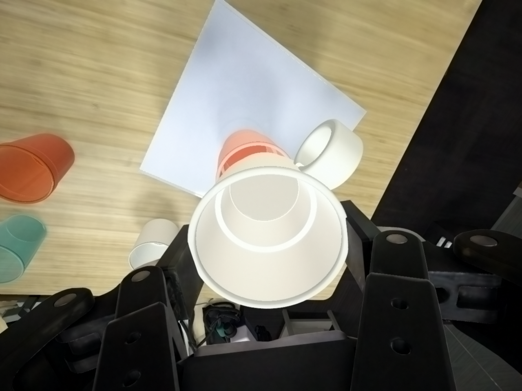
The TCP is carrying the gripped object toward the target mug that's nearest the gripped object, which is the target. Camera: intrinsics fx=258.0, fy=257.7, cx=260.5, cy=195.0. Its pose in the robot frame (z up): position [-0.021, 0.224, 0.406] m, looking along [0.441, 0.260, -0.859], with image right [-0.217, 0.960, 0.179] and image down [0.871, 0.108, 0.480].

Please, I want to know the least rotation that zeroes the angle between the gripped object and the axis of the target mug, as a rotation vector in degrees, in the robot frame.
[-11, 6, 0]
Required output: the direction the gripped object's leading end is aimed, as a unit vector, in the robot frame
[0.11, 0.19, -0.98]
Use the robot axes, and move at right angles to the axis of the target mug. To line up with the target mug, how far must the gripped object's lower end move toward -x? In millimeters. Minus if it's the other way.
-12.2
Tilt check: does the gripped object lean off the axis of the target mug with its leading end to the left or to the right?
Right
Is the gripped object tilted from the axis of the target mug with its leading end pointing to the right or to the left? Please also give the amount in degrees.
Right, 6°
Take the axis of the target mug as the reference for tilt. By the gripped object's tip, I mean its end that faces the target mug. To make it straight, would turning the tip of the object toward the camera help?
Yes
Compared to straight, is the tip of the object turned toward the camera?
No
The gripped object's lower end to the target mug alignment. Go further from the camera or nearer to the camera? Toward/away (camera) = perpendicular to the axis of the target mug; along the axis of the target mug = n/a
Further
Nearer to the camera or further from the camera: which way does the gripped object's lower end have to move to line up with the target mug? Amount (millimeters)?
Further, 12.5 mm
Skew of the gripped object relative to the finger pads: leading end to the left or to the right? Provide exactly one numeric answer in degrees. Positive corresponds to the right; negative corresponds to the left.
-1
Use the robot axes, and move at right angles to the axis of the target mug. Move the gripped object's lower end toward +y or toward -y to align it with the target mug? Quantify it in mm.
+y, 4.0 mm
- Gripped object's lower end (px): (264, 189)
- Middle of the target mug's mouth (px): (256, 181)
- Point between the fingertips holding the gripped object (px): (269, 226)
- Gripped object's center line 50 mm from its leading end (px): (267, 226)
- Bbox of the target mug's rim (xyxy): [219, 145, 292, 212]
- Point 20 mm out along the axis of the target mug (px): (261, 193)
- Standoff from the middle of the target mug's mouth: 37.1 mm
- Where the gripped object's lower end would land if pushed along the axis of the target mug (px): (254, 166)
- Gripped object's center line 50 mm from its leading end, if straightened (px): (285, 239)
